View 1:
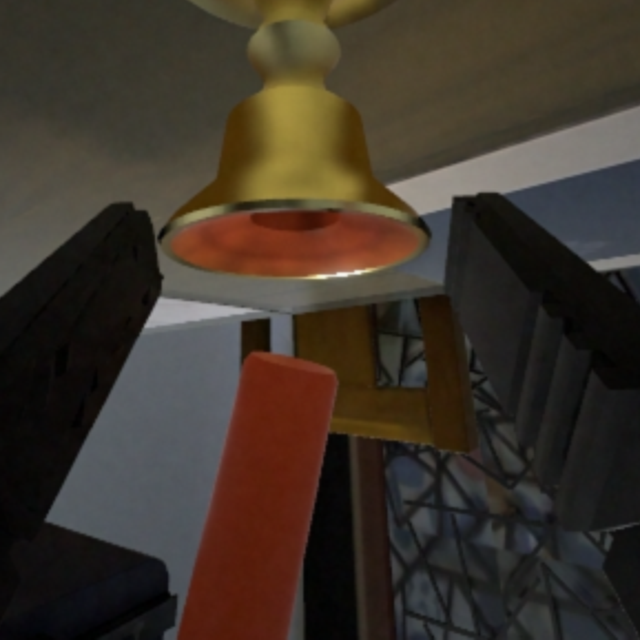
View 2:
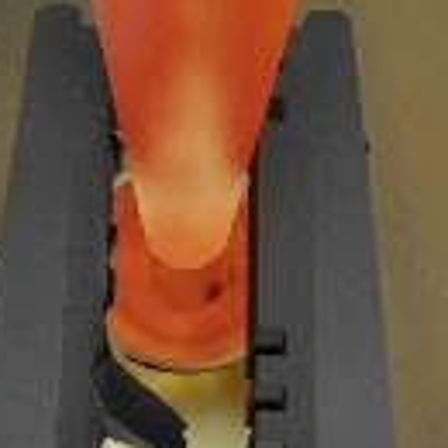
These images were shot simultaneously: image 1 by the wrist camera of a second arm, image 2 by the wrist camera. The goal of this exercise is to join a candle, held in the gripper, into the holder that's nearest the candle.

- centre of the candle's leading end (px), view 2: (187,228)
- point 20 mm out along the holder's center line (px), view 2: (190,208)
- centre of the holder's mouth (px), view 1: (296,253)
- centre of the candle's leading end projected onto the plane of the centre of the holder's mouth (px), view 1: (292,253)

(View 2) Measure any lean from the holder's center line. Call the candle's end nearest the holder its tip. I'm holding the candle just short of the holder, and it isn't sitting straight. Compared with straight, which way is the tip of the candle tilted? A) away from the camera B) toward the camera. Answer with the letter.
A

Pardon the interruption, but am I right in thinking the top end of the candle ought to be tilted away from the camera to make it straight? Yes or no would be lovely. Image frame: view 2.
Yes

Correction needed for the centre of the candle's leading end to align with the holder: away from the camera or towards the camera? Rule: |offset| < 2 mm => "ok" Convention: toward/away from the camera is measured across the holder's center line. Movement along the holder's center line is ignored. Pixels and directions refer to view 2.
ok
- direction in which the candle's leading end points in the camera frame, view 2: [0.03, 0.34, 0.94]
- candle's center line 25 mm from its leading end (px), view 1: (240,601)
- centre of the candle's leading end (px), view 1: (292,361)
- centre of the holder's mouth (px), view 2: (187,260)
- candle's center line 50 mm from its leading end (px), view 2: (188,176)
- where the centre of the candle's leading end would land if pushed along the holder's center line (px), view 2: (185,262)

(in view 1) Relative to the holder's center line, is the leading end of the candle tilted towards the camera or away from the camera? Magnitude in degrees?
towards, 8°
